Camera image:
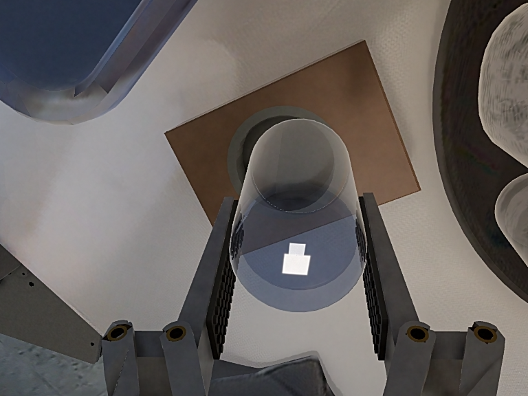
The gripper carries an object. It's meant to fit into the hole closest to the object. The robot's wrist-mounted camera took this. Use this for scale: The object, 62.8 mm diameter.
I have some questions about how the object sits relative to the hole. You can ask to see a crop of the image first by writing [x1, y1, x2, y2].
[180, 90, 390, 300]
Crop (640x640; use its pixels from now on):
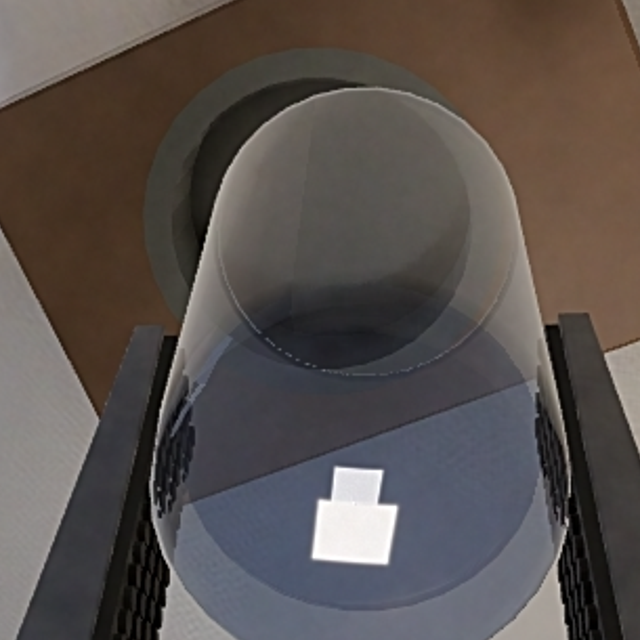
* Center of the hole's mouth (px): (319, 228)
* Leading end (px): (364, 238)
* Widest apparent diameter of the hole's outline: 302 px
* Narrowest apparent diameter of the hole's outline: 288 px
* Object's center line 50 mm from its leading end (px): (362, 318)
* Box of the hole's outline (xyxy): [172, 78, 471, 369]
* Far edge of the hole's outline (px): (279, 362)
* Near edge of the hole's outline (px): (362, 83)
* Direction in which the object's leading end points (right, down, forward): [0.08, -0.34, 0.94]
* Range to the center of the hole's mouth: 29.4 cm
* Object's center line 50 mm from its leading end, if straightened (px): (345, 316)
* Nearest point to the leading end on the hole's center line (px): (315, 238)
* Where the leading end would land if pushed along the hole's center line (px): (366, 228)

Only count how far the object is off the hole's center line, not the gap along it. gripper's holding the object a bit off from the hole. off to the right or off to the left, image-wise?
to the right

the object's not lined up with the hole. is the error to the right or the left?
to the right

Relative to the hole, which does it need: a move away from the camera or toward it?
away

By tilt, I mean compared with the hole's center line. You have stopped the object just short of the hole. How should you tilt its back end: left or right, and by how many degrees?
Left, 3°

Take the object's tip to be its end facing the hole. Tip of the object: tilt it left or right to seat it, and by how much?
Right by 3°
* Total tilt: 3°
